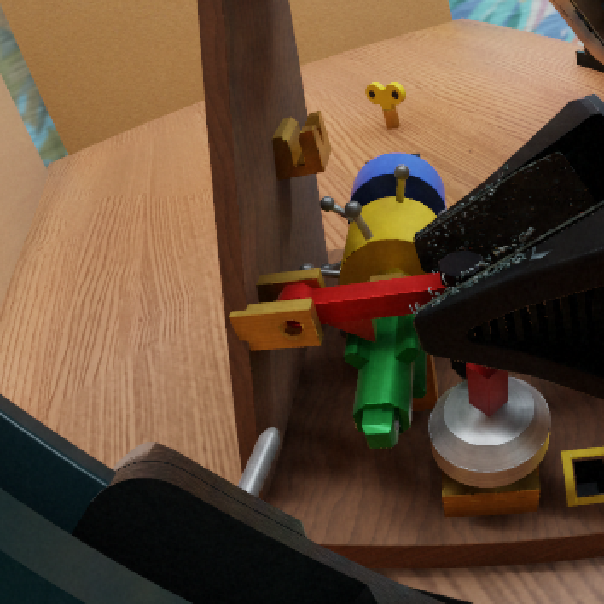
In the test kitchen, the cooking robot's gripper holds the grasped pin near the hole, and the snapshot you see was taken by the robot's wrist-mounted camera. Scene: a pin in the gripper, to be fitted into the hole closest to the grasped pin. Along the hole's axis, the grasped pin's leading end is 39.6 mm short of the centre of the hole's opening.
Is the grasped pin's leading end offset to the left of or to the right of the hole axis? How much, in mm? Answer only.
2.8 mm right

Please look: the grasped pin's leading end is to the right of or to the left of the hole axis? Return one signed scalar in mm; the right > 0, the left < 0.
2.8

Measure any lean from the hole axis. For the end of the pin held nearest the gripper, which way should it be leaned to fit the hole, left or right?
right

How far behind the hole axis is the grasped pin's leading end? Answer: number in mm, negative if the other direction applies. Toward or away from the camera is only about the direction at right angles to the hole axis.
1.1

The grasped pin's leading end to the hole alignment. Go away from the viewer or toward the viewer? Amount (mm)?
1.1 mm toward
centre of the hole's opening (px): (292, 330)
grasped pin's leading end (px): (273, 429)
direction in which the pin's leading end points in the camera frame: [0.33, -0.57, 0.75]
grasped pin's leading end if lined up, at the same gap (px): (264, 424)
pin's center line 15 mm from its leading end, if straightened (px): (261, 473)
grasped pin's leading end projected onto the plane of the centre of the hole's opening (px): (299, 334)
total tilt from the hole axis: 6 degrees
